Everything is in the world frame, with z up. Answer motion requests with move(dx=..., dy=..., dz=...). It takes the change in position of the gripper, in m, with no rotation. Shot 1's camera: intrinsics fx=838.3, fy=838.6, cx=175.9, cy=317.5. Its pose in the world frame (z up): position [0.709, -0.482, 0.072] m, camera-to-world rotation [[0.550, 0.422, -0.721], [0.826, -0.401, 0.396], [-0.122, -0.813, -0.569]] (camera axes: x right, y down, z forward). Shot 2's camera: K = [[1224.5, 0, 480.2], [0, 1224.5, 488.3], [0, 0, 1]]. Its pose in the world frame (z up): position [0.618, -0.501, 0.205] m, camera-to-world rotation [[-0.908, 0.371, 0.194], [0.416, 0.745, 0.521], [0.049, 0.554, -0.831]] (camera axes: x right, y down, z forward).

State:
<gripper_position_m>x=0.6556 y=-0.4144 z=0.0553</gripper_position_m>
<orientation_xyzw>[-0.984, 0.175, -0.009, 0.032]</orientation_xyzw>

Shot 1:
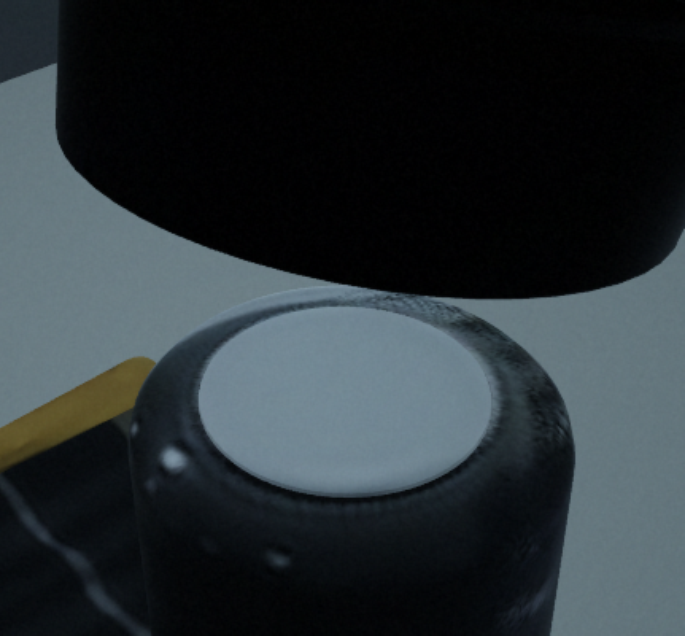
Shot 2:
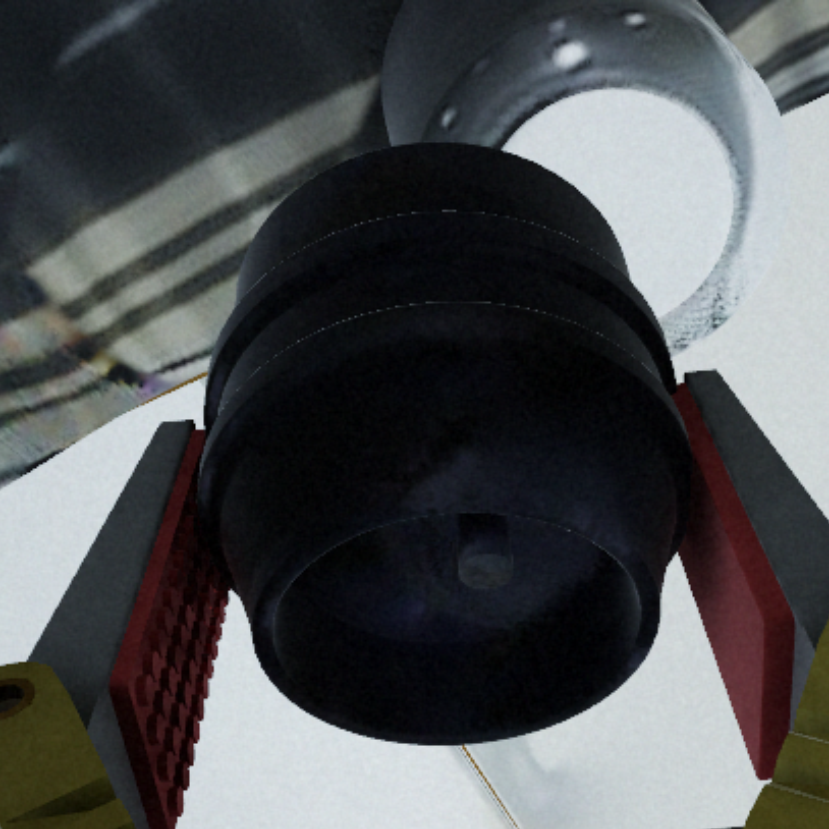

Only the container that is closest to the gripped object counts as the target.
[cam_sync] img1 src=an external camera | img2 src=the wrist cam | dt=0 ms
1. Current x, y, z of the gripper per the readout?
x=0.6556 y=-0.4144 z=0.0553
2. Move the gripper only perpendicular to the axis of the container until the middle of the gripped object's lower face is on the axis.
move(dx=-0.0281, dy=0.0226, dz=0.0000)
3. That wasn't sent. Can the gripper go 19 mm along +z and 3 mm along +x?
move(dx=0.0030, dy=0.0000, dz=0.0190)
